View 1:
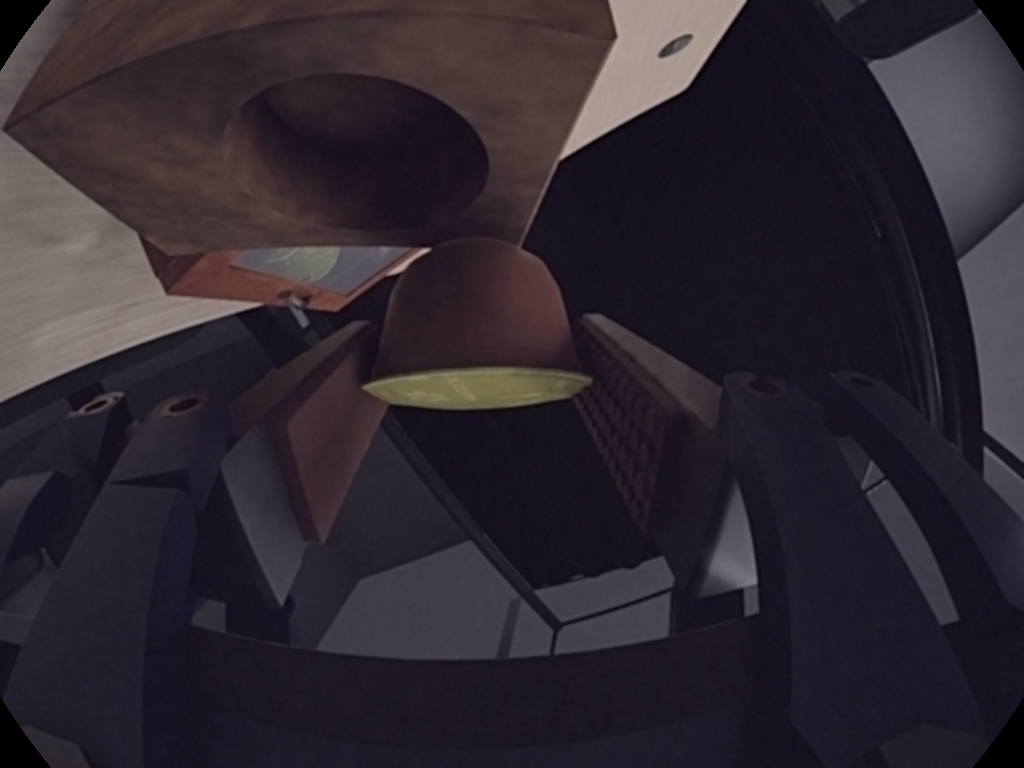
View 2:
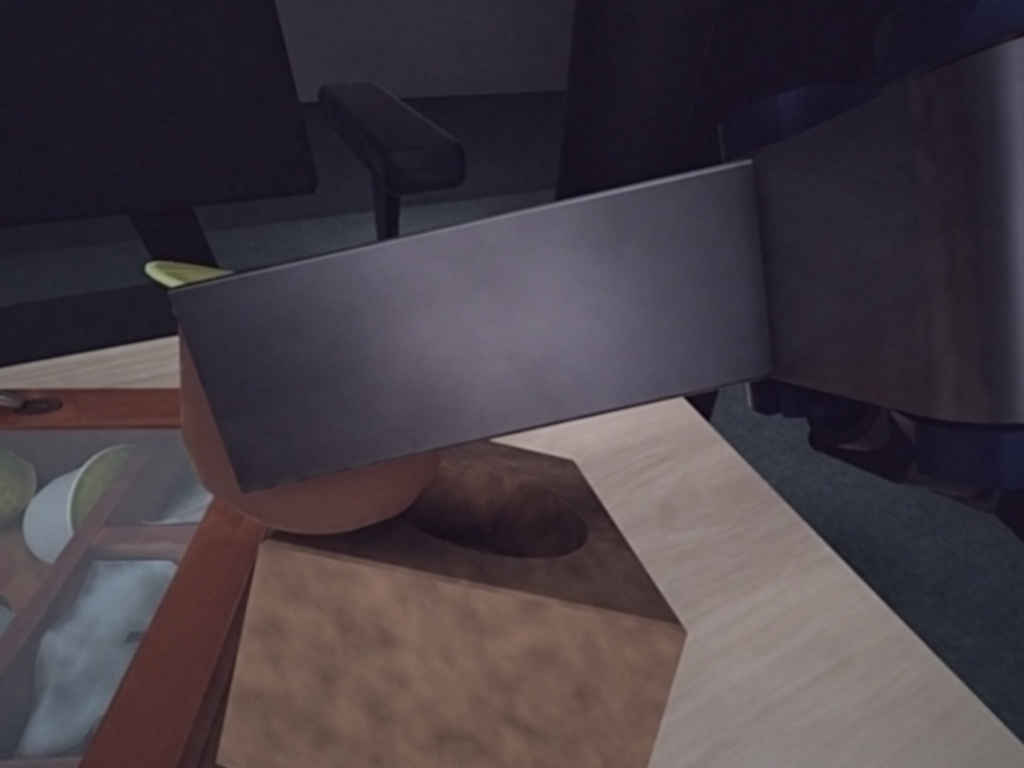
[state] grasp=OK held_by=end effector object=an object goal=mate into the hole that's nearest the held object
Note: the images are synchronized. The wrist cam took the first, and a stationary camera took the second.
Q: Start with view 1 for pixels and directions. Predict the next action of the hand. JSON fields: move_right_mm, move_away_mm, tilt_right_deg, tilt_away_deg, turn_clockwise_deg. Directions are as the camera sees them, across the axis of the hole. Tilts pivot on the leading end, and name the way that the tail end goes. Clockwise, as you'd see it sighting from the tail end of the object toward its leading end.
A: {"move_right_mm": -27.4, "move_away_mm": -29.8, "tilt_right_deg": -3, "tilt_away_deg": 4, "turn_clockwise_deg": 0}
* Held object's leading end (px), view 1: (474, 255)
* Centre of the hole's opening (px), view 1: (352, 171)
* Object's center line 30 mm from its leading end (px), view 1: (477, 376)
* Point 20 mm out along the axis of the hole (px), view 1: (333, 274)
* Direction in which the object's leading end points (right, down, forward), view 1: [-0.04, -0.99, 0.15]
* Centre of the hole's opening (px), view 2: (486, 503)
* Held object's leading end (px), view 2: (307, 503)
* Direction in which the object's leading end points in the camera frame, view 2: [-0.30, 0.95, 0.14]
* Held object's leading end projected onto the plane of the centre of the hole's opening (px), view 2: (305, 514)
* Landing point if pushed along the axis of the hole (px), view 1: (475, 248)

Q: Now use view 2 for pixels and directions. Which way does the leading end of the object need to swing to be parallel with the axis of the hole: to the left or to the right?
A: Right
